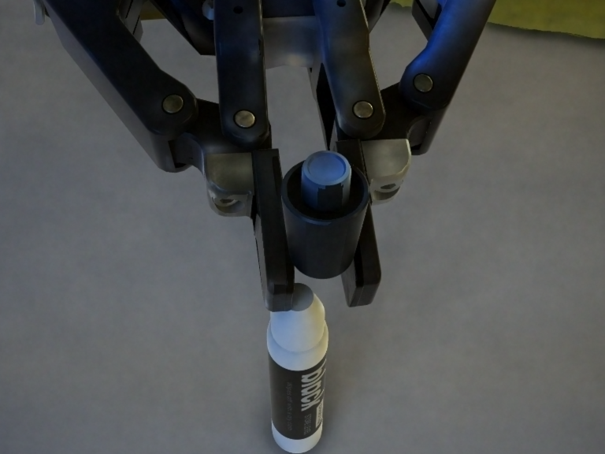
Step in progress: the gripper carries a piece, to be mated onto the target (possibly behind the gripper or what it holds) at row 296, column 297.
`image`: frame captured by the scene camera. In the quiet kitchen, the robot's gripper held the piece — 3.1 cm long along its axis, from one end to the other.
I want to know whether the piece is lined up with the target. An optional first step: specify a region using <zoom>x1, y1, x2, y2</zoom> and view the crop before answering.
<zoom>200, 140, 410, 350</zoom>
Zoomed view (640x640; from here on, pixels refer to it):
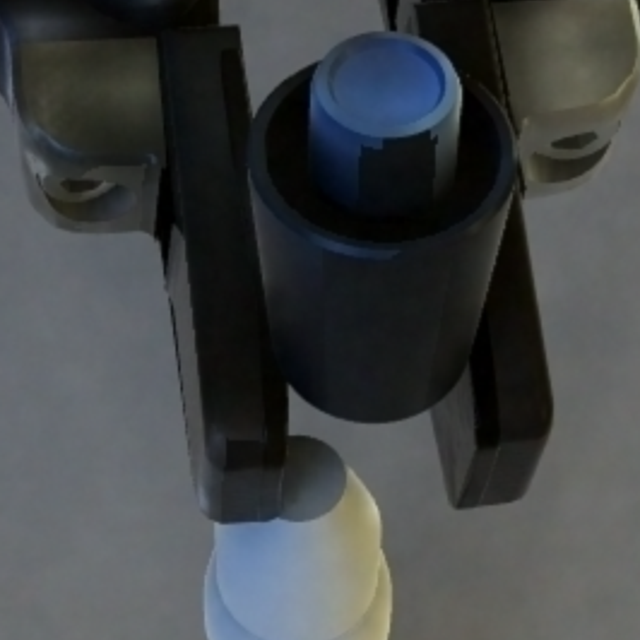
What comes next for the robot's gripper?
Tilt the piece's top 6° toward the camera, pivoting on its leading end. Shift the piece 5.5 mm left and 3.5 mm toward the camera. Then push it straight on.
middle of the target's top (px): (298, 477)
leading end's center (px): (371, 344)
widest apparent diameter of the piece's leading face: 199 px
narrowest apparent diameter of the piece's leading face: 162 px
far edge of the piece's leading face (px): (372, 264)
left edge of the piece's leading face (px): (271, 340)
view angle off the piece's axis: 35°
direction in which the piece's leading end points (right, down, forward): [-0.01, 0.60, 0.80]
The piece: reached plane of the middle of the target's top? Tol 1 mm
no
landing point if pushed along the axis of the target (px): (365, 442)
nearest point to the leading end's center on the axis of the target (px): (298, 381)
